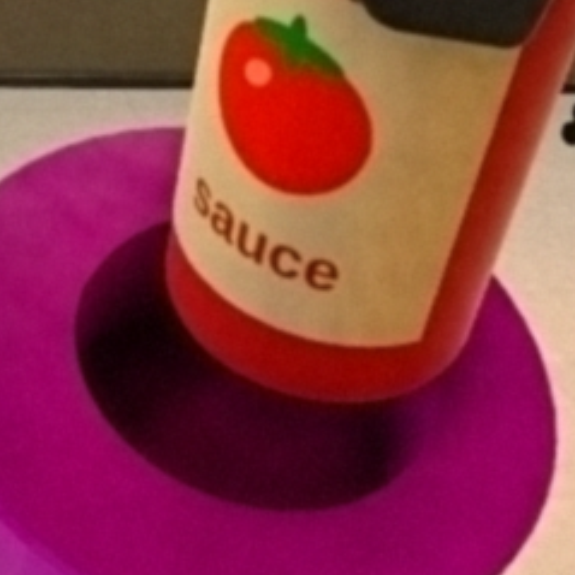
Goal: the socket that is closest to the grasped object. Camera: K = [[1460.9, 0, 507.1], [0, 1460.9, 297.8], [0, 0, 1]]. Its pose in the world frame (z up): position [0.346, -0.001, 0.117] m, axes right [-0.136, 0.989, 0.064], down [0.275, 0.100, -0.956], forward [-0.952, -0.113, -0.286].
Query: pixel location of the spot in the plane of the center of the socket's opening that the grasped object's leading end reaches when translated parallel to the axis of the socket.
(312, 308)

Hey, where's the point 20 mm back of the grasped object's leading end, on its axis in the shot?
(361, 141)

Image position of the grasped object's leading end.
(319, 294)

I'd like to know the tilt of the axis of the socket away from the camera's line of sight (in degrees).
41

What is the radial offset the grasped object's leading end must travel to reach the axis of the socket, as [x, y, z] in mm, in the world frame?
[7.5, -2.7, -2.5]

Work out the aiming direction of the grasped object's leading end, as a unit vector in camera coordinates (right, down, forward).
[-0.28, 0.71, 0.65]

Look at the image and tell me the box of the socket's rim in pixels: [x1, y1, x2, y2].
[75, 213, 438, 510]

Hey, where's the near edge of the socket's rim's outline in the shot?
(199, 491)

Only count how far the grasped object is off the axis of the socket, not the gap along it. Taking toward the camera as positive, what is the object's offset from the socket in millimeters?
-8 mm

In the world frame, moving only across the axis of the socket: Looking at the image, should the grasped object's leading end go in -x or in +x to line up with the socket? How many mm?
7 mm +x

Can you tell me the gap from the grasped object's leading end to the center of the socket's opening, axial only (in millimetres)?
2

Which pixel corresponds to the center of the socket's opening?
(265, 351)

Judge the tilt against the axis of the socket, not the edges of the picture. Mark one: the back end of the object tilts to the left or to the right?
left

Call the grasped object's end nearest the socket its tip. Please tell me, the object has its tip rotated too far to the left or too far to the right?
Too far to the right.

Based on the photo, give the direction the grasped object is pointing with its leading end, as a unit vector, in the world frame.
[-0.39, -0.28, -0.88]
